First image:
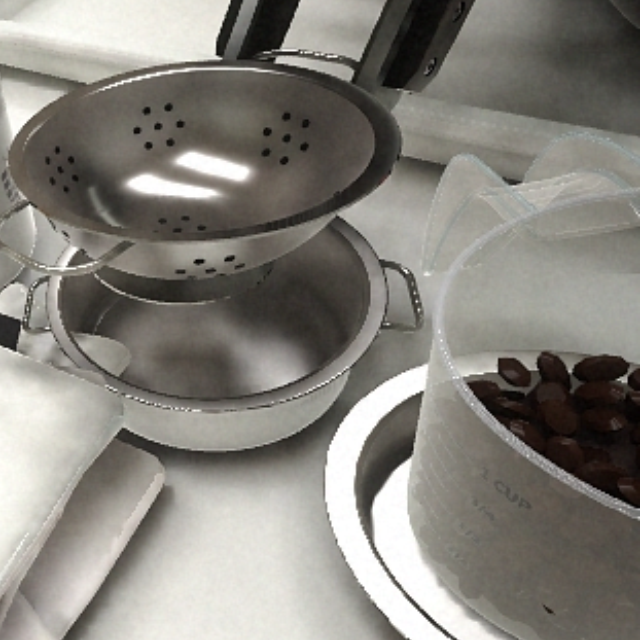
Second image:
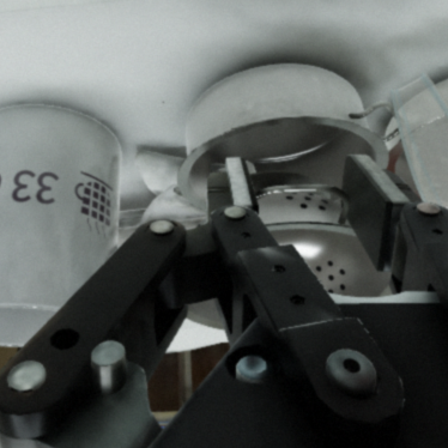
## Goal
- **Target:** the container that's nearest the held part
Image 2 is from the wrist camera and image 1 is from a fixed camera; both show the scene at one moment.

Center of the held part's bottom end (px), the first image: (176, 248)
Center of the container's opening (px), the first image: (199, 284)
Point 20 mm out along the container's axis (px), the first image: (198, 241)
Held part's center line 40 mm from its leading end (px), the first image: (182, 138)
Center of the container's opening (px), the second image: (280, 178)
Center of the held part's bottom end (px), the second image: (269, 207)
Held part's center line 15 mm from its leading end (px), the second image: (273, 235)
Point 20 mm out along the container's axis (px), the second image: (286, 216)
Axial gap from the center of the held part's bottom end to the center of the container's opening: 15 mm
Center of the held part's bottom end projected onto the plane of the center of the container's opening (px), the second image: (265, 180)
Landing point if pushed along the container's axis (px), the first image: (177, 278)
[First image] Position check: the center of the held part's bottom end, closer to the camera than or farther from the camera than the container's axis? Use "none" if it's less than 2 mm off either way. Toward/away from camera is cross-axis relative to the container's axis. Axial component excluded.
Farther
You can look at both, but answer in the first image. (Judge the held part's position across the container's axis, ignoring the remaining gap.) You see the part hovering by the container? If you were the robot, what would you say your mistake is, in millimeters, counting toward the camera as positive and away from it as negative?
-3 mm
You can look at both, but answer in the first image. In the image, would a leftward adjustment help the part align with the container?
No
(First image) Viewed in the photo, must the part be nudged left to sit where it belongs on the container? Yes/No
No
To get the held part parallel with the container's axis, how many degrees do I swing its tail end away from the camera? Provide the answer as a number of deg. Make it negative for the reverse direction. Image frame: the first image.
-8
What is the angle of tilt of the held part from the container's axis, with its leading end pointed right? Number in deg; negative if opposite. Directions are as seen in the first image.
-4
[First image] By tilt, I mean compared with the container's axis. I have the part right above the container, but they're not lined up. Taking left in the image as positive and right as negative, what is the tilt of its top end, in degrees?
-4°
